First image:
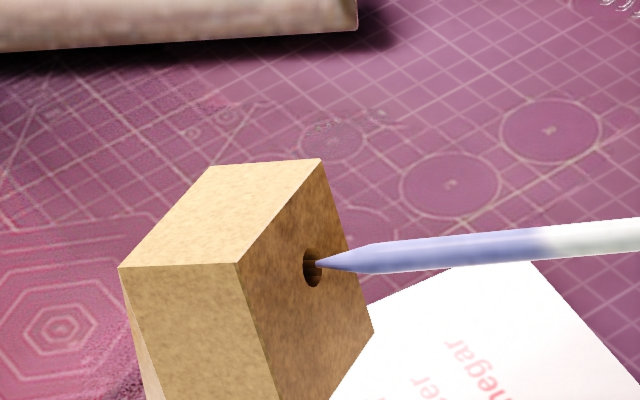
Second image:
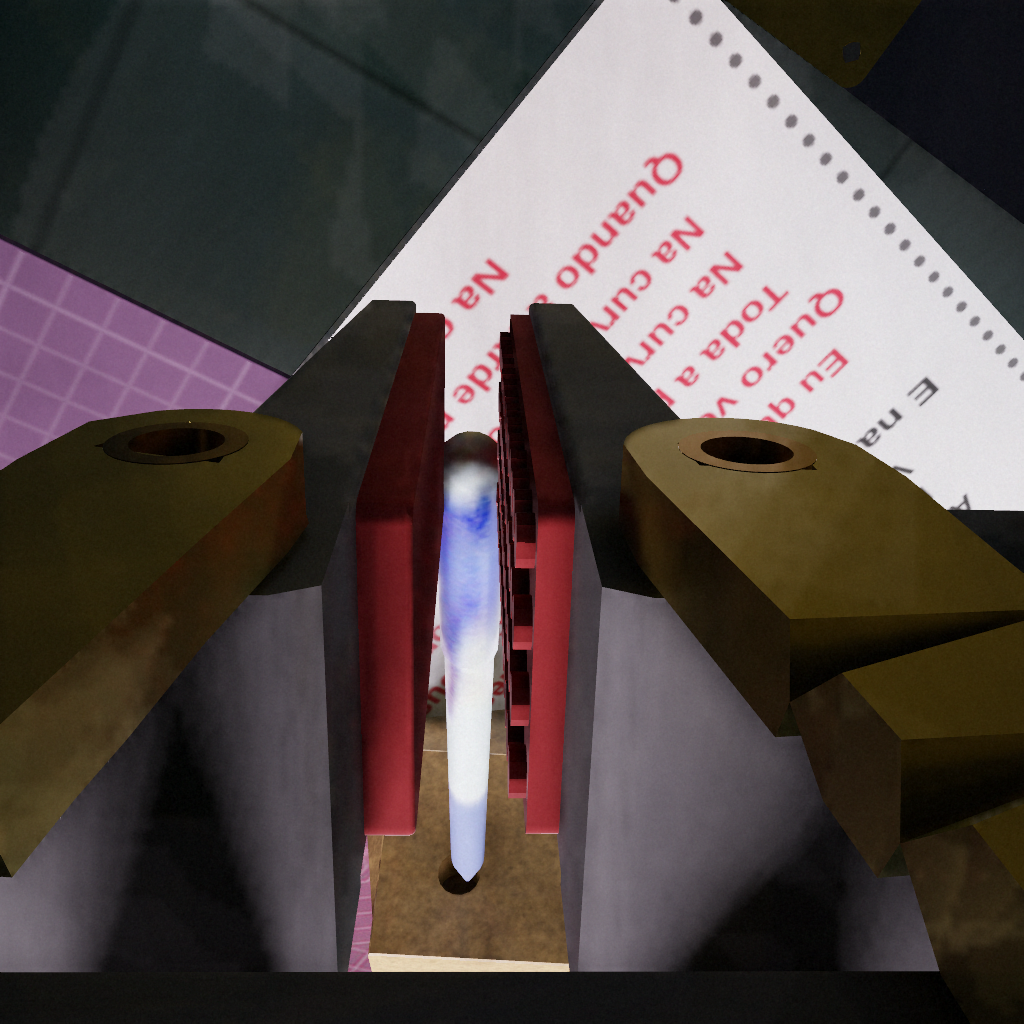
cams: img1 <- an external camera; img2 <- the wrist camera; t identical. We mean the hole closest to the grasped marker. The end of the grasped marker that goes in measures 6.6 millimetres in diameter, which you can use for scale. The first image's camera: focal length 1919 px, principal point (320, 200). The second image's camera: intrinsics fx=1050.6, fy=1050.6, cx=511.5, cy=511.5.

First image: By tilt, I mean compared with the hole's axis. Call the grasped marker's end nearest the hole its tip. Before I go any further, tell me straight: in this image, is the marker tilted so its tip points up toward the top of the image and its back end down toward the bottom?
No

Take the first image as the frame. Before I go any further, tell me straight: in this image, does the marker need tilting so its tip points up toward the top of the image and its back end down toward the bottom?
Yes

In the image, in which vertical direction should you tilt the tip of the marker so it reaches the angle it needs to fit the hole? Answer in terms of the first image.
Up

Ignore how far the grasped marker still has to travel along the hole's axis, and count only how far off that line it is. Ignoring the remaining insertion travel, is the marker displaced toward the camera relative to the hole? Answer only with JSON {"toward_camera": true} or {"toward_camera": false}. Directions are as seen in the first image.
{"toward_camera": true}

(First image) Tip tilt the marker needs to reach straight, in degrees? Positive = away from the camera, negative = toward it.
-2°

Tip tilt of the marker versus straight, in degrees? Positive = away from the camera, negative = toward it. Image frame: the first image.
+2°

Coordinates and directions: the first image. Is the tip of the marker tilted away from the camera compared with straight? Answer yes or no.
yes
